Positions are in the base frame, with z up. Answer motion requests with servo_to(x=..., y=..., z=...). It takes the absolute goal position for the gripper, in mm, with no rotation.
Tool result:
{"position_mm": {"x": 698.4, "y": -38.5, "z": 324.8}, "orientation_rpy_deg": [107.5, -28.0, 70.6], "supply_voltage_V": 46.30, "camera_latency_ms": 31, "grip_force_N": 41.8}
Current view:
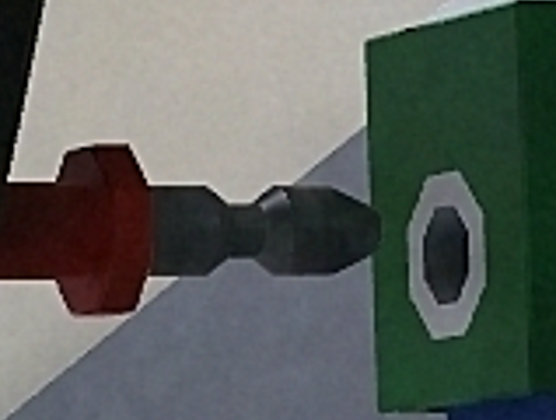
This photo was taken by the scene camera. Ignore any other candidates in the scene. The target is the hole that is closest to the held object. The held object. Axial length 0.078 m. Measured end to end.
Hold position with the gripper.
servo_to(x=698.4, y=-38.5, z=324.8)
